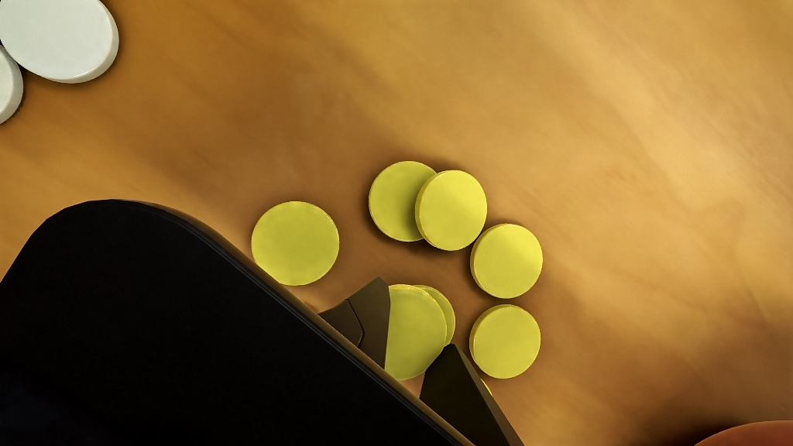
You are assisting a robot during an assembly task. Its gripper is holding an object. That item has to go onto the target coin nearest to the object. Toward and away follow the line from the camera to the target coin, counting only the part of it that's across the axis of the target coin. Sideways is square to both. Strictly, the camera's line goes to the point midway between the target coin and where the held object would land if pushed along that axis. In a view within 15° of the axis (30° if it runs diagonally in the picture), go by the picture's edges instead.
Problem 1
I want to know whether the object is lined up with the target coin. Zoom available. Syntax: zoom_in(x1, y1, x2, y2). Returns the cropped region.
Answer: zoom_in(250, 226, 470, 446)
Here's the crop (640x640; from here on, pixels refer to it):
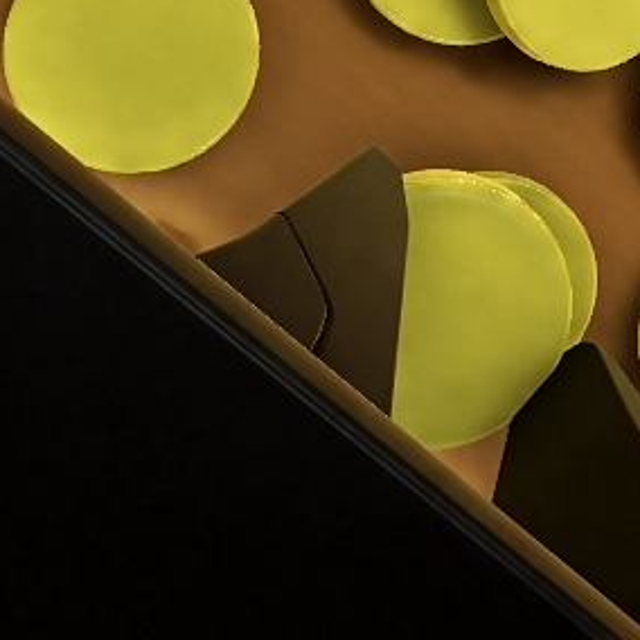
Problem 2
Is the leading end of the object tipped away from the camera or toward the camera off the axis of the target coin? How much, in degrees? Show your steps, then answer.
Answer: If it were straight, the object would be seen about 24° from end-on
It's seen about 24° from end-on
Its tail end leans 24 - 24 = 0°
=> 0 degrees
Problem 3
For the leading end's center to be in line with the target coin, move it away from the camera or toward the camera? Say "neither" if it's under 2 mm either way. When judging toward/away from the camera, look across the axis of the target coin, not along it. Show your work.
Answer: Leading end at (432, 301), target coin at (490, 290)
Gap along the axis ≈ 16.5 mm
Pushed straight on, it lands at (408, 248)
Its miss has a component of 77.9 px toward the camera
Scale that way ≈ 7.72 px/mm
Offset = 77.9 / 7.72 = 10.1 mm
=> away
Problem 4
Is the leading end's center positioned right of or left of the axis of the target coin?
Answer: left
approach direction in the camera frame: [-0.17, -0.07, 0.98]
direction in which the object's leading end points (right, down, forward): [-0.18, -0.06, 0.98]
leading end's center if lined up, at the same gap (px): (527, 348)
